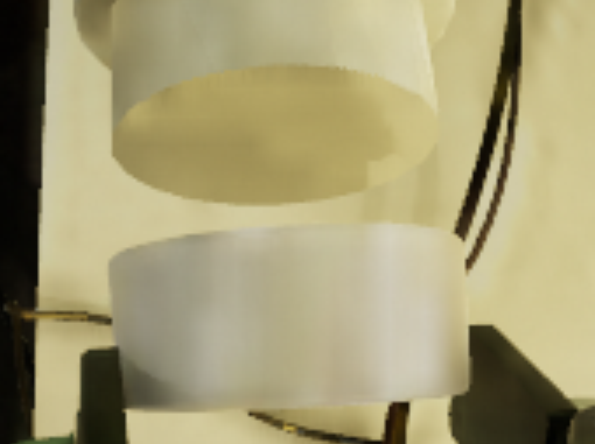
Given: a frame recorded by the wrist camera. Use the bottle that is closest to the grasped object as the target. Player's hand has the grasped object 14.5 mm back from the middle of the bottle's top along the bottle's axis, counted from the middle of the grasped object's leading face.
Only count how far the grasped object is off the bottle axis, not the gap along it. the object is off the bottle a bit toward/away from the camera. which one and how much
away, 11 mm
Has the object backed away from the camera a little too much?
Yes
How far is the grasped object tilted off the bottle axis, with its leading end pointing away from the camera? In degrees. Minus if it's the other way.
-12
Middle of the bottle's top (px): (276, 146)
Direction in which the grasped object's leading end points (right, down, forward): [-0.05, -1.00, 0.04]
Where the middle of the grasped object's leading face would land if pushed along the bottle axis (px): (280, 171)
